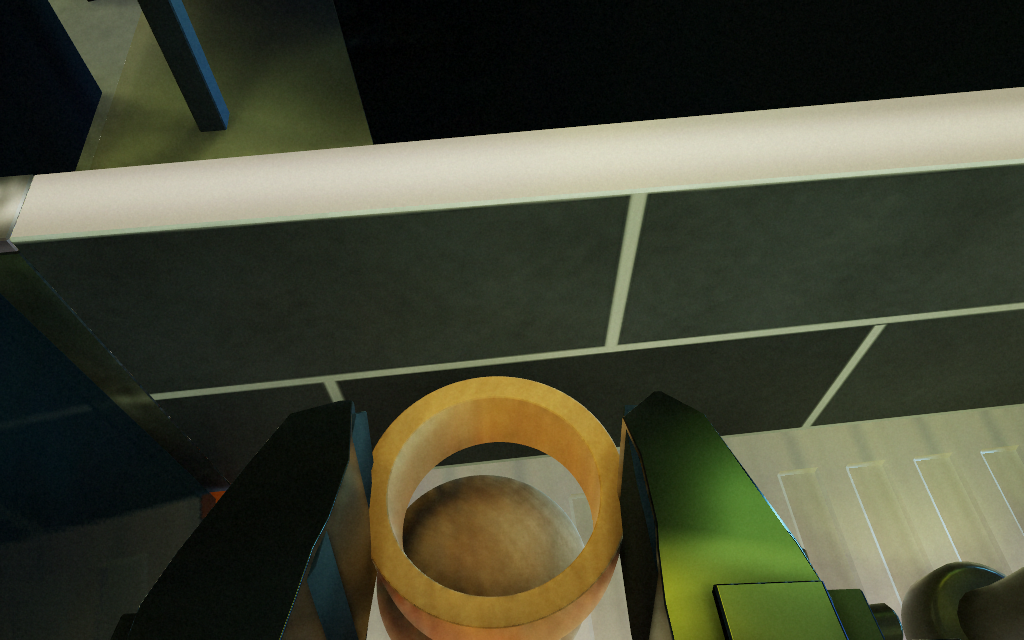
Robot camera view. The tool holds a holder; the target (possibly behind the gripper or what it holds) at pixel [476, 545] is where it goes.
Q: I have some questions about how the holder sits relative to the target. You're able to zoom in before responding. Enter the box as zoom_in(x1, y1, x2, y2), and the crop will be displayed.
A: zoom_in(290, 260, 670, 640)
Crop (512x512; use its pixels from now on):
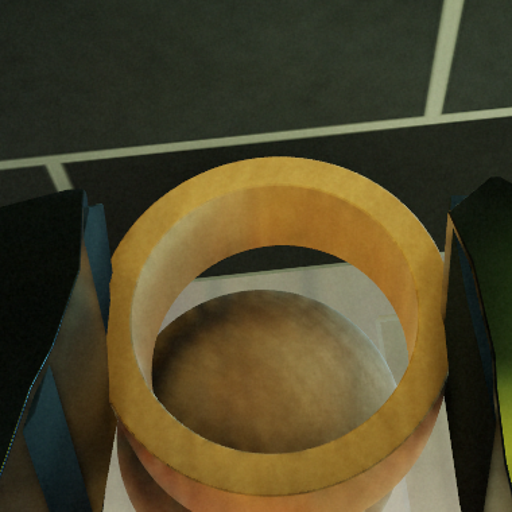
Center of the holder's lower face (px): (280, 359)
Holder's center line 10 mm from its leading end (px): (276, 326)
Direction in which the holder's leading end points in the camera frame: [0.02, 0.62, 0.78]
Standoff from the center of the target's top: 7.8 mm
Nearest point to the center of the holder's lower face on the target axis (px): (247, 365)
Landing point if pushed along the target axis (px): (281, 379)
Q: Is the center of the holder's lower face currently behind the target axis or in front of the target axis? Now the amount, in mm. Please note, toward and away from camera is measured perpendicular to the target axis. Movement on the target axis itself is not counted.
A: Behind, 0.1 mm
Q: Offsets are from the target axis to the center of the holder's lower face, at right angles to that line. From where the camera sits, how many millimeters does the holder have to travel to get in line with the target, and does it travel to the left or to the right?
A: 4.2 mm, to the left
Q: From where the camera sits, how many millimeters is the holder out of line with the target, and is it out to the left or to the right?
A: 4.2 mm, to the right
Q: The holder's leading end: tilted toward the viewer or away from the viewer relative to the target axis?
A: Toward
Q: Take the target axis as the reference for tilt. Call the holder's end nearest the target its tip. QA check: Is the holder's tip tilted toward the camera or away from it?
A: The tip is tilted 4° toward the camera.
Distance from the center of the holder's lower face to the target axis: 4.2 mm
